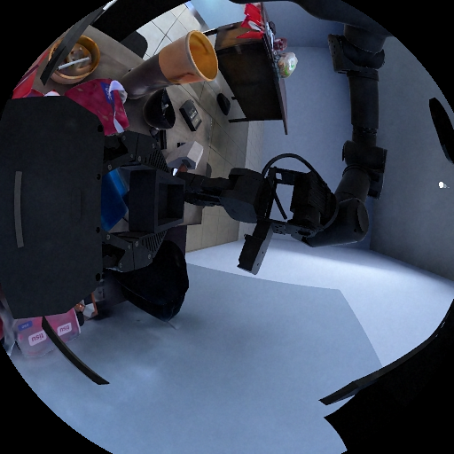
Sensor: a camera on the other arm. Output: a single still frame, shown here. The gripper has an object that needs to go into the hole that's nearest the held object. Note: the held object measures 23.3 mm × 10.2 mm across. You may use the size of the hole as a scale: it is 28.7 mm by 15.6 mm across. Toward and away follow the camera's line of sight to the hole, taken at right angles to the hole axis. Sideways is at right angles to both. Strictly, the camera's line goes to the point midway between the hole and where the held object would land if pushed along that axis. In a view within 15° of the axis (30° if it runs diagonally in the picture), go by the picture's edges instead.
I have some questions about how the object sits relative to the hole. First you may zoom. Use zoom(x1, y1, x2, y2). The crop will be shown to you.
zoom(140, 110, 240, 210)
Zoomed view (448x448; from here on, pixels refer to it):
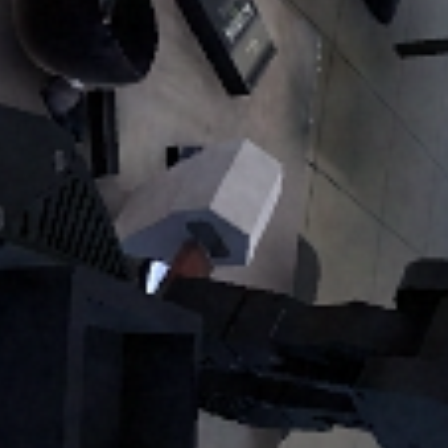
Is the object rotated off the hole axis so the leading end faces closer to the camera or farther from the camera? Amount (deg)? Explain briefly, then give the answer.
If it were straight, the object would be seen about 56° from end-on
It's seen about 61° from end-on
Its tail end leans 61 - 56 = 5° farther from the camera, so its leading end points closer to the camera
=> 5° closer
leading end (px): (202, 251)
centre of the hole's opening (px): (208, 239)
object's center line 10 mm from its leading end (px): (192, 267)
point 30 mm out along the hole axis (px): (185, 286)
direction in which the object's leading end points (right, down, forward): [0.35, -0.89, 0.28]
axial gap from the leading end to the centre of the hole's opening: 7.7 mm
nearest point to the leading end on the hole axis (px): (202, 251)
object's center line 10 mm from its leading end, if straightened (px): (194, 266)
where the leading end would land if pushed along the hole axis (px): (207, 239)
